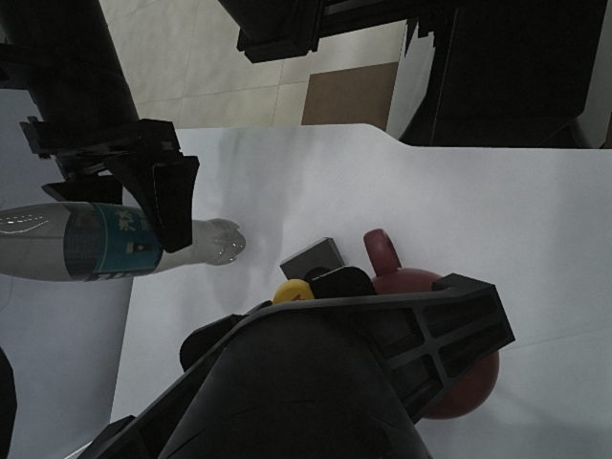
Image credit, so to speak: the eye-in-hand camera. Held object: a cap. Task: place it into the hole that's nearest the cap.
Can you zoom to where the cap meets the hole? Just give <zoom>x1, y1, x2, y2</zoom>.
<zoom>200, 220, 350, 370</zoom>
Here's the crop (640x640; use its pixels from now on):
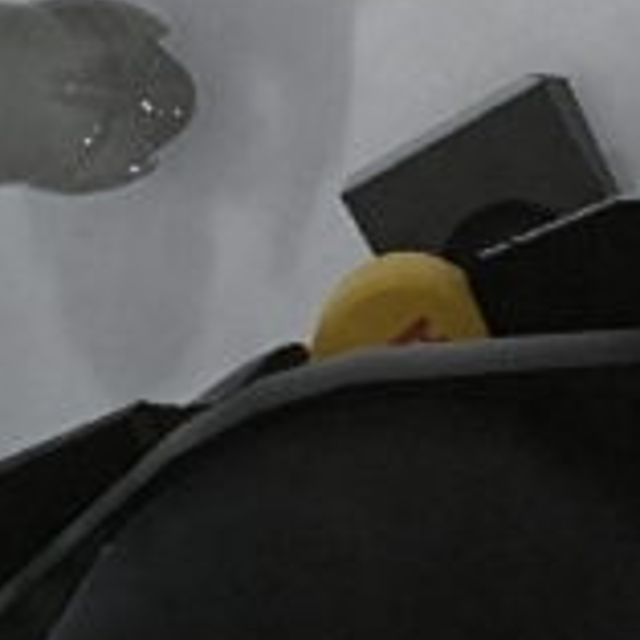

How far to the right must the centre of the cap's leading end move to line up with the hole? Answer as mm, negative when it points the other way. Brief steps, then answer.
Leading end at [406, 342], hole at [514, 276]
Gap along the axis ≈ 35.2 mm
Pushed straight in, it lands at [410, 286]
Its miss has a component of 104.6 px to the left
Scale that way ≈ 4.75 px/mm
Offset = 104.6 / 4.75 = 22.0 mm
Final answer: 22.0

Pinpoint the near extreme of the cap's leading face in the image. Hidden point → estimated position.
[393, 253]

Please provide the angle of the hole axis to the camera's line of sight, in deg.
16 degrees

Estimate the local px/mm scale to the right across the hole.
4.7

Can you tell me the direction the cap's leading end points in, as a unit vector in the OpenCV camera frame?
[-0.03, 0.03, 1.00]

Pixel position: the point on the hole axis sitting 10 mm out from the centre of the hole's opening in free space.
[519, 289]

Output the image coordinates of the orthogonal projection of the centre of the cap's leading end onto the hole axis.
[533, 329]

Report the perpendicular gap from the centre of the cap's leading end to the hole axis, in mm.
22.0 mm
